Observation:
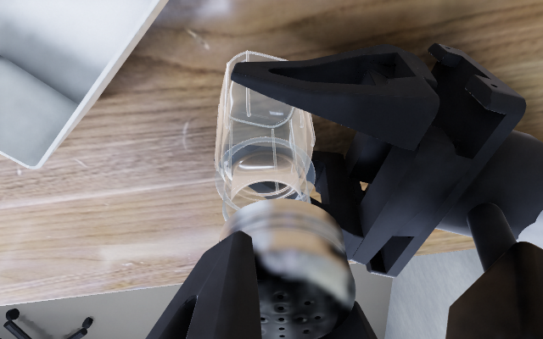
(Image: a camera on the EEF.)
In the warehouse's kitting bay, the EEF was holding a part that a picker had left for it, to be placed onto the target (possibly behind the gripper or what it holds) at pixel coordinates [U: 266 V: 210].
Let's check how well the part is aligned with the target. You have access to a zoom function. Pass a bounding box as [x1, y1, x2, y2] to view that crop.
[180, 29, 490, 339]
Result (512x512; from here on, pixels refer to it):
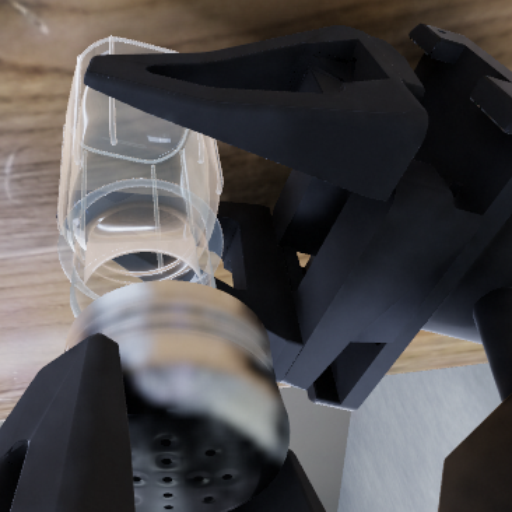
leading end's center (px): (167, 355)
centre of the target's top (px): (143, 299)
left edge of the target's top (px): (69, 304)
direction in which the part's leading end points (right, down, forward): [0.02, -0.60, 0.80]
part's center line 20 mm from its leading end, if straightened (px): (177, 470)
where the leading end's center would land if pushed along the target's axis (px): (159, 266)

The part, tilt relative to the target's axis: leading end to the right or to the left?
right

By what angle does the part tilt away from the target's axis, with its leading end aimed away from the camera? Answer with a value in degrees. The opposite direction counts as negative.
+1

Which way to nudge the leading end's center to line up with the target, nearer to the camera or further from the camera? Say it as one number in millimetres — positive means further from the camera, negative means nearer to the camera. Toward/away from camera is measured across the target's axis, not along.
+8

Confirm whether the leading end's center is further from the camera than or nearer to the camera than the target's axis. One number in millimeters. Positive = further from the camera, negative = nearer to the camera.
-8
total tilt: 4°
